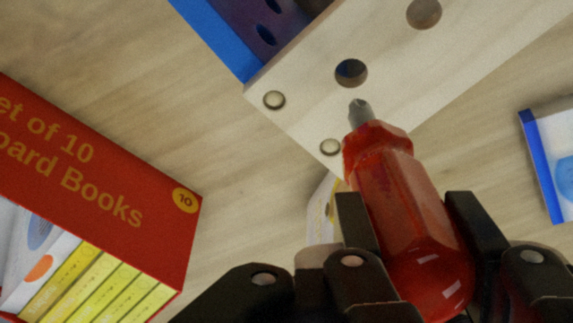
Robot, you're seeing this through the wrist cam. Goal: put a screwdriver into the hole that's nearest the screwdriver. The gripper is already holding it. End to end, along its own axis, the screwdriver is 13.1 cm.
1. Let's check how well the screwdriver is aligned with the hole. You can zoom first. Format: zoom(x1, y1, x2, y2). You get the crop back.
zoom(280, 40, 400, 160)
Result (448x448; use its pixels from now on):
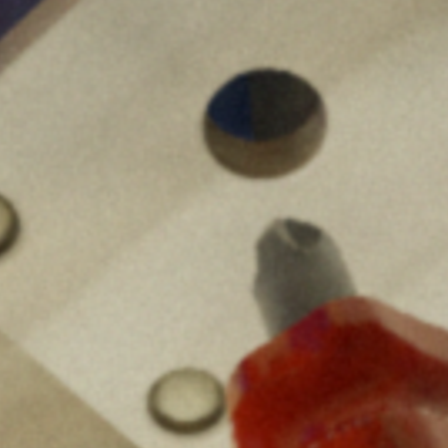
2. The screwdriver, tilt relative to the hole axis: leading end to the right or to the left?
Left
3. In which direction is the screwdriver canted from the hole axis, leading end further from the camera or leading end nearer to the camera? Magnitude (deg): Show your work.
If it were straight, the screwdriver would be seen about 32° from end-on
It's seen about 21° from end-on
Its tail end leans 32 - 21 = 11° nearer to the camera, so its leading end points further from the camera
Final answer: 11° further
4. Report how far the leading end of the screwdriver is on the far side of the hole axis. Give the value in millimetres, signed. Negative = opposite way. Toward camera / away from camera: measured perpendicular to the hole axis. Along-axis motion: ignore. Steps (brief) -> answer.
Leading end at (282, 233), hole at (265, 125)
Gap along the axis ≈ 21.5 mm
Pushed straight in, it lands at (272, 139)
Its miss has a component of 14.3 px further from the camera
Scale that way ≈ 7.42 px/mm
Offset = 14.3 / 7.42 = 1.9 mm
Final answer: 1.9
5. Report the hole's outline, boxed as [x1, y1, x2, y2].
[203, 69, 327, 179]
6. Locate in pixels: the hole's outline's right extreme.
(327, 118)
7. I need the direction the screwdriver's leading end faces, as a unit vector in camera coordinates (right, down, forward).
[-0.02, -0.41, 0.91]
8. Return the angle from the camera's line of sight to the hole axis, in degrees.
29
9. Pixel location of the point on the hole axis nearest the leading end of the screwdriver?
(274, 219)
